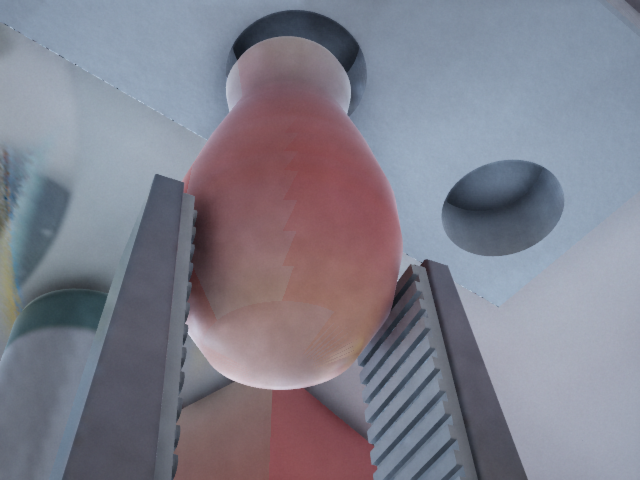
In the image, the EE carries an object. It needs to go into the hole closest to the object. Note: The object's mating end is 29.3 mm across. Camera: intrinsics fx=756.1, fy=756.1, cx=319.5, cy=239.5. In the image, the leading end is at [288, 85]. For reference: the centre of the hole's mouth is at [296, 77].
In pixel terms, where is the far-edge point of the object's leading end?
[289, 132]
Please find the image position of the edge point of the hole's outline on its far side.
[296, 138]
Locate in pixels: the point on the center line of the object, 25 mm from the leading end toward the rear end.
[287, 160]
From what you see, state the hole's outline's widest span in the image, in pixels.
141
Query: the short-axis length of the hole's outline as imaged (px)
126
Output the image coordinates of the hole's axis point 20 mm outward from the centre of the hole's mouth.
[297, 122]
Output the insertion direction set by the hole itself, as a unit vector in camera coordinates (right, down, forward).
[-0.03, -0.64, 0.77]
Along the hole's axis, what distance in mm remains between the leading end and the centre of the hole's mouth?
4 mm
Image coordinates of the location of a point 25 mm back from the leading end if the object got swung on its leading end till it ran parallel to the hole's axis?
[288, 145]
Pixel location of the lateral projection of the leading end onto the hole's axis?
[296, 86]
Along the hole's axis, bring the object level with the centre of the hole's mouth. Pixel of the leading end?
[288, 77]
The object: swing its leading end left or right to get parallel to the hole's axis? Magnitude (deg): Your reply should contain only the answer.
1° left
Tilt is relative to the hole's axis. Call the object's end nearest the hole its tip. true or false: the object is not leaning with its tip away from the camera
true
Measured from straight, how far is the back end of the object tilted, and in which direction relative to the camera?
8°, away from the camera
